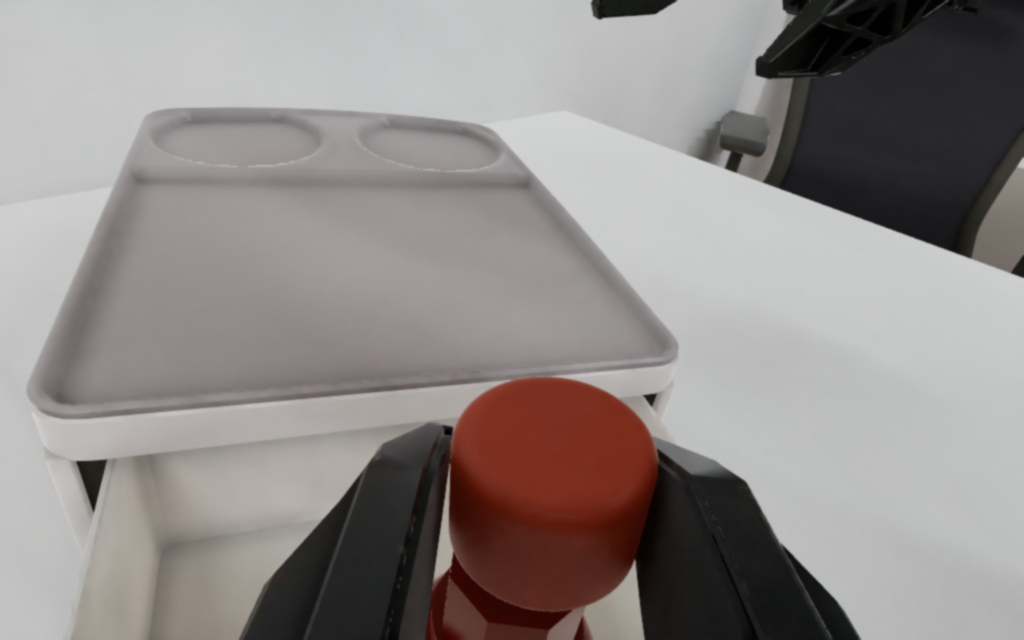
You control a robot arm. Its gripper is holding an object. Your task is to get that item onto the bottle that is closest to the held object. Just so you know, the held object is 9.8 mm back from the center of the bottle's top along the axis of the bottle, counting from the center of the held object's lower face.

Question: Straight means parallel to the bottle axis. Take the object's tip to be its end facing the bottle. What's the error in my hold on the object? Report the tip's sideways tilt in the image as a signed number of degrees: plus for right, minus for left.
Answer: 4°
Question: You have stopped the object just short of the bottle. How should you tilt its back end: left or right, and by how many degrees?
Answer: Right, 4°
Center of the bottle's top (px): (521, 559)
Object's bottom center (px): (542, 525)
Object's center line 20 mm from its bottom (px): (556, 434)
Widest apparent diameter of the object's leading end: 190 px
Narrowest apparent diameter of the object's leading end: 153 px
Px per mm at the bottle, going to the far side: 5.0
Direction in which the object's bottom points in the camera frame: [-0.07, 0.84, 0.54]
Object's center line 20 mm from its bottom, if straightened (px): (566, 436)
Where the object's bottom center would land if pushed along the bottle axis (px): (532, 562)
